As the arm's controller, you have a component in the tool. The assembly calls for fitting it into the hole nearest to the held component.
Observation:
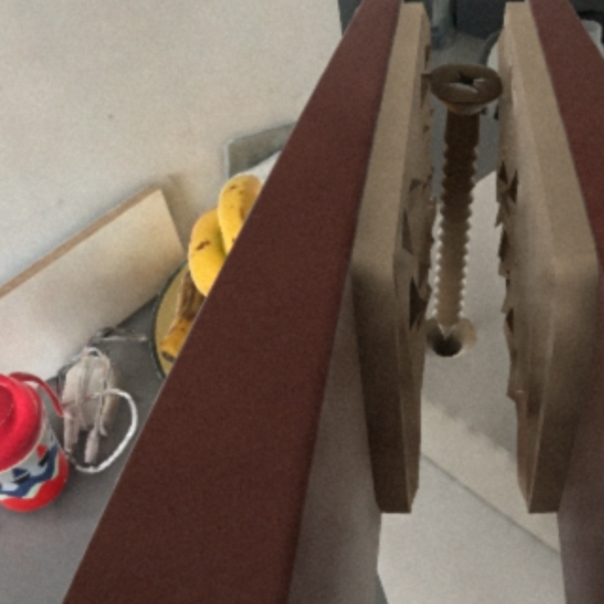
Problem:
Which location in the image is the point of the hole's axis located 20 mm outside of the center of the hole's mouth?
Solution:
[436, 212]
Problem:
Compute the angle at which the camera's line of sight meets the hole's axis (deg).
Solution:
42
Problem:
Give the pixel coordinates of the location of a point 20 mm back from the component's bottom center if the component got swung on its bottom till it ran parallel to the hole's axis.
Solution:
[434, 214]
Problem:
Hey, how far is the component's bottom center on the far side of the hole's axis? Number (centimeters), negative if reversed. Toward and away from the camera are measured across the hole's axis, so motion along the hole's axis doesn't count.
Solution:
-0.18
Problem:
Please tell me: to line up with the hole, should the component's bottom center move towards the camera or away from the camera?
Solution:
away
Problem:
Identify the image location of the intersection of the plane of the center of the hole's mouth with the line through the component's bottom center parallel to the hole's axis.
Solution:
[446, 346]
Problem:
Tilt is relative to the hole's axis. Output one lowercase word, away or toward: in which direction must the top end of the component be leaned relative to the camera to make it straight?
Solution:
away
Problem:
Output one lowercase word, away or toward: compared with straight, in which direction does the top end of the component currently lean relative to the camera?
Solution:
toward
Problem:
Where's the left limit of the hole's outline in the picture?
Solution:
[420, 337]
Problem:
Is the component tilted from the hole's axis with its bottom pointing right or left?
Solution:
left
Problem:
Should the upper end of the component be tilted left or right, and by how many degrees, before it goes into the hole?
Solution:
Left, 6 degrees
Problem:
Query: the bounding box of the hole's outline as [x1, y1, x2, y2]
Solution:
[420, 317, 472, 355]
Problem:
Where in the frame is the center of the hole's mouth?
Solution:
[446, 335]
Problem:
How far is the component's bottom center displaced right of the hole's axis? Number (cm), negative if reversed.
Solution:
-0.01
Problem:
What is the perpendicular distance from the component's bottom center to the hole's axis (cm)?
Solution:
0.18
